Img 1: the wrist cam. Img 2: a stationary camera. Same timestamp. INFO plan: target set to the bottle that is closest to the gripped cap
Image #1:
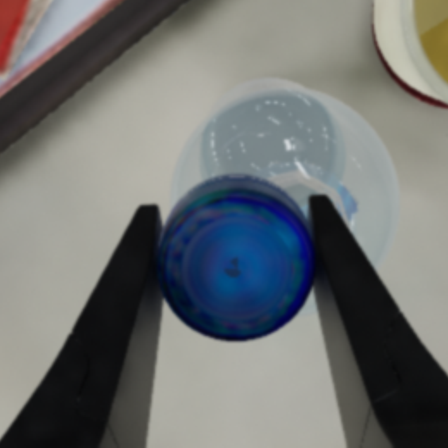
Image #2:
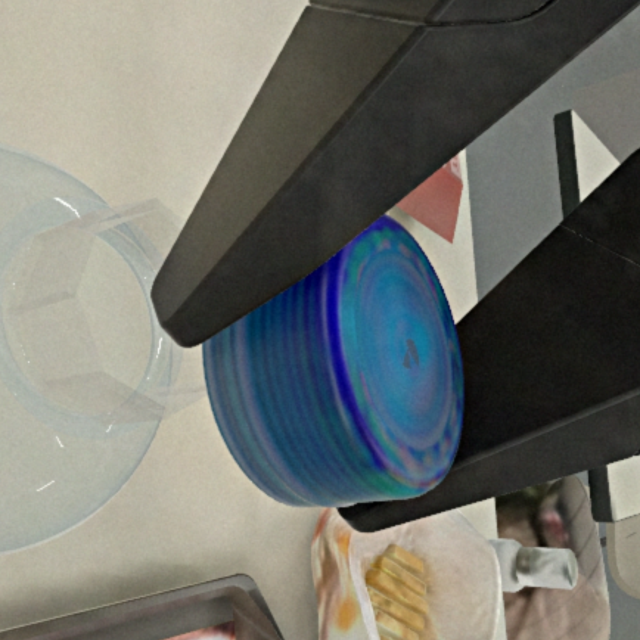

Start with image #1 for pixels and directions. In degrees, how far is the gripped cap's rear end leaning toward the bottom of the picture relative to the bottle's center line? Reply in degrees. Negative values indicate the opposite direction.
3
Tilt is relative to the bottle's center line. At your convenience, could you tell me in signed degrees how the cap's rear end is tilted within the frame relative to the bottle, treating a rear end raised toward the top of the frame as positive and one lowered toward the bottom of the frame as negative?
-3°
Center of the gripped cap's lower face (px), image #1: (236, 245)
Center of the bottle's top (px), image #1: (294, 234)
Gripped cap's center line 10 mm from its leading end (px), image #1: (236, 260)
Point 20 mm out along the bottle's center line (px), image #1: (301, 257)
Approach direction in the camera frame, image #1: [-0.04, -0.11, 0.99]
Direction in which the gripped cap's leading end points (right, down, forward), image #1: [-0.06, -0.16, 0.99]
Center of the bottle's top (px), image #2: (160, 306)
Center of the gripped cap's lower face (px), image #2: (291, 372)
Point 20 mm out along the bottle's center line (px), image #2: (290, 272)
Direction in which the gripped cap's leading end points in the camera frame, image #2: [-0.76, 0.16, 0.63]
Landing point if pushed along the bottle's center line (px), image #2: (220, 382)
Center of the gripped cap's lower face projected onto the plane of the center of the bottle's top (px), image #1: (237, 232)
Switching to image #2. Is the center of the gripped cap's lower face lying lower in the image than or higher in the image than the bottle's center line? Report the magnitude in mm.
11.0 mm lower
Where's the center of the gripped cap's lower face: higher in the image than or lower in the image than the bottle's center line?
Lower
